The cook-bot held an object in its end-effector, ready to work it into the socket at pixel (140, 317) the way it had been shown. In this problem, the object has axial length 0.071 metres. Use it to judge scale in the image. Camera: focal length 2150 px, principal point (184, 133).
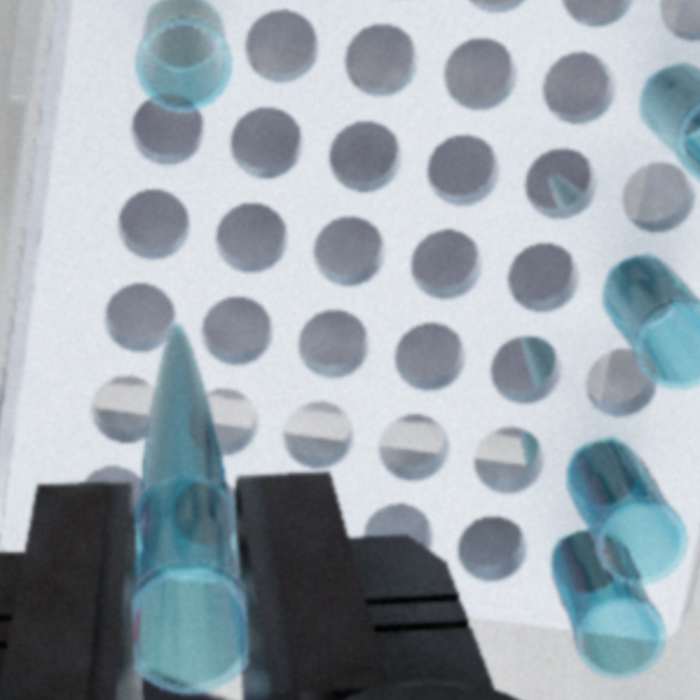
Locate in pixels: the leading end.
(177, 330)
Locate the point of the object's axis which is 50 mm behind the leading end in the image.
(185, 515)
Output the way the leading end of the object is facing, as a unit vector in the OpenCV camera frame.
[-0.02, -0.19, 0.98]
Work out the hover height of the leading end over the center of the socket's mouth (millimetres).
16.7 mm
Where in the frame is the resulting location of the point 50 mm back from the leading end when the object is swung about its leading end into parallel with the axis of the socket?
(182, 532)
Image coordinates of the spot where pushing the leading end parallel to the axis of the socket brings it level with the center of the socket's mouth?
(175, 282)
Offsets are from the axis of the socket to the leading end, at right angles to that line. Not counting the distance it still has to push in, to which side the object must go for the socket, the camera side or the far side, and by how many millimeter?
To the far side, 4.0 mm.
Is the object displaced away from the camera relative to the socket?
No
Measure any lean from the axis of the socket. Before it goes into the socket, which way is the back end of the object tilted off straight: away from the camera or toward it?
The back end is tilted 2° toward the camera.
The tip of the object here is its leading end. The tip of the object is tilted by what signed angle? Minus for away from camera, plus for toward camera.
-2°
